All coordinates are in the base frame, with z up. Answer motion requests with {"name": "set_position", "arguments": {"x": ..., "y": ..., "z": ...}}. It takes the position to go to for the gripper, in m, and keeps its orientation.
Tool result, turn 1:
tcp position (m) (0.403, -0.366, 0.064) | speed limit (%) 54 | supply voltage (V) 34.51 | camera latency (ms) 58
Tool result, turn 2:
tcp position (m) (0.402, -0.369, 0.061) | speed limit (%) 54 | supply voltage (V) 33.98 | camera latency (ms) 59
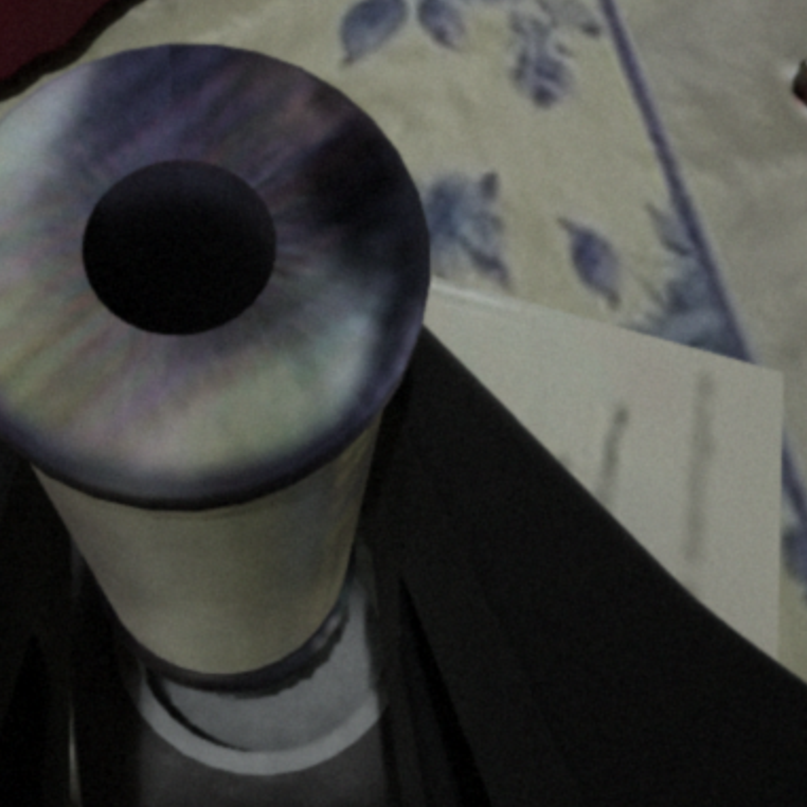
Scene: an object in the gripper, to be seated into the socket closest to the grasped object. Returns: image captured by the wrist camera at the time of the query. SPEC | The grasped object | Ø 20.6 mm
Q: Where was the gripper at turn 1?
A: (0.403, -0.366, 0.064)
